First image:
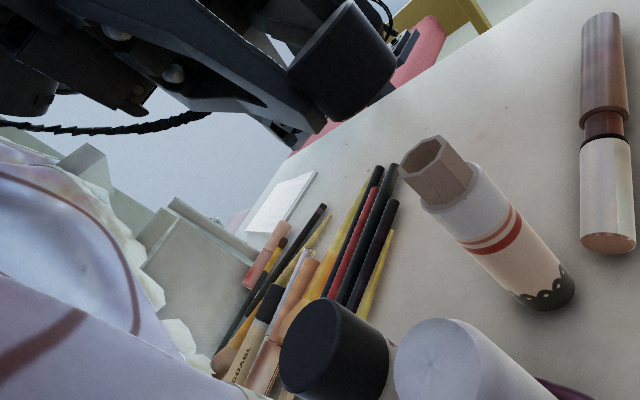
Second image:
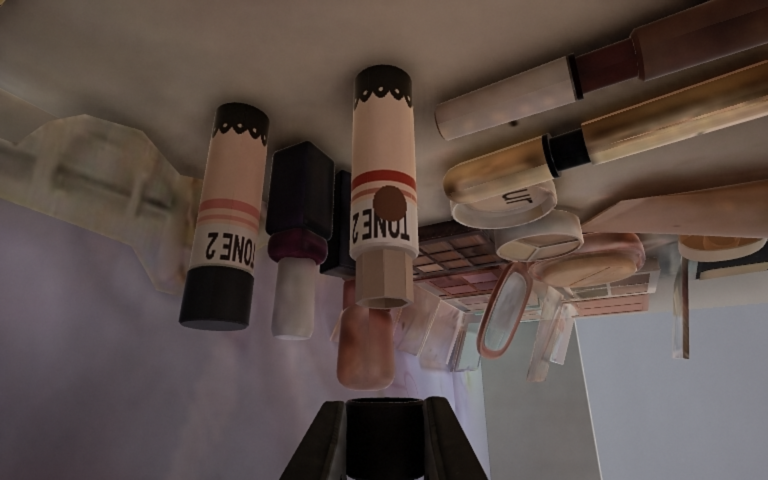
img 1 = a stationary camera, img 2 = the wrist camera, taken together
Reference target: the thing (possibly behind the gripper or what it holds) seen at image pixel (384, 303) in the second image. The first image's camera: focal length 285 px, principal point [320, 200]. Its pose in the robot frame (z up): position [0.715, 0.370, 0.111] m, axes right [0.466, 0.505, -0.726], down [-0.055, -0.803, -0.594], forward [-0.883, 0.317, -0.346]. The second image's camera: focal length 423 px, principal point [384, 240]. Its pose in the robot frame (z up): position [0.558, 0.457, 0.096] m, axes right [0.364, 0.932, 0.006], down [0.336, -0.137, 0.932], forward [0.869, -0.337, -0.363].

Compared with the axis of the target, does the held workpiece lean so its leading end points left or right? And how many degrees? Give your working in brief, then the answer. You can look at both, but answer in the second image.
Leading end at [385, 399]
10 mm back along its center line: [385, 444]
If it were straight, that would be at [385, 445]
The difference has a component of 0.1 px right
At about 4.21 px/mm, that's 0.1 / 4.21 = 0.0 mm
Its tail end leans asin(0.0 / 10) = 0° that way
Answer: 0 degrees
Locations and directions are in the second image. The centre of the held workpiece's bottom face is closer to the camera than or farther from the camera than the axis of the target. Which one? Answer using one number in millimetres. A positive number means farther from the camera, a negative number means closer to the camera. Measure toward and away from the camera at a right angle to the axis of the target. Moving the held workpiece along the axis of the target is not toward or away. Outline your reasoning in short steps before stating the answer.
The second image: leading end at [385, 399], target at [384, 303]
The first image: leading end at [363, 92], target at [420, 156]
Let g be the gap along the axis, d the offset away from the second image's camera, and s the offset to the right in the second image
s ≈ 0.0 mm
In the second image it looks 23.4 mm out along the axis: 0.98 g + 0.22 d = 23.4
In the first image it looks 20.1 mm out along the axis: 0.88 g - 0.45 d + 0.16 s = 20.1
Solving: g = 23.6 mm, d = 1.4 mm
Answer: 1.4
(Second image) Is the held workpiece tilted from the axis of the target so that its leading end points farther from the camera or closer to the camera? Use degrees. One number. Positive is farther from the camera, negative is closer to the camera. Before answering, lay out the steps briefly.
If it were straight, the held workpiece would be seen about 89° from end-on
It's seen about 94° from end-on
Its tail end leans 94 - 89 = 5° farther from the camera, so its leading end points closer to the camera
Answer: -5
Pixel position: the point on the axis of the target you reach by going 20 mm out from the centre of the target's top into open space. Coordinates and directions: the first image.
[371, 103]
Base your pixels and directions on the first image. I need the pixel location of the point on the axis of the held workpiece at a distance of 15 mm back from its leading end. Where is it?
[318, 40]
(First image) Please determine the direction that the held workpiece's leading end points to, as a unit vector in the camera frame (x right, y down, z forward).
[0.70, 0.57, 0.42]
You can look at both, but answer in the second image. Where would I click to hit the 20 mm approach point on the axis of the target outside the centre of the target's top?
[385, 383]
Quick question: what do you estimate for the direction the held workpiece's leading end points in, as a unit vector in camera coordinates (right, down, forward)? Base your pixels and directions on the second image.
[-0.01, -0.96, 0.29]
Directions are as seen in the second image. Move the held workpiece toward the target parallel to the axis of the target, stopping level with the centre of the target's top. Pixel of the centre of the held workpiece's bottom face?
[384, 304]
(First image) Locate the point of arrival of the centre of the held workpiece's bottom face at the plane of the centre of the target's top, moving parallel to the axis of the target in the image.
[423, 156]
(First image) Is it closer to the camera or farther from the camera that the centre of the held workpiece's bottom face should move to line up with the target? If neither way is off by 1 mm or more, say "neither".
Farther
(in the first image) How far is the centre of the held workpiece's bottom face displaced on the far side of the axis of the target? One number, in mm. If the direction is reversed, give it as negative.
-1.4
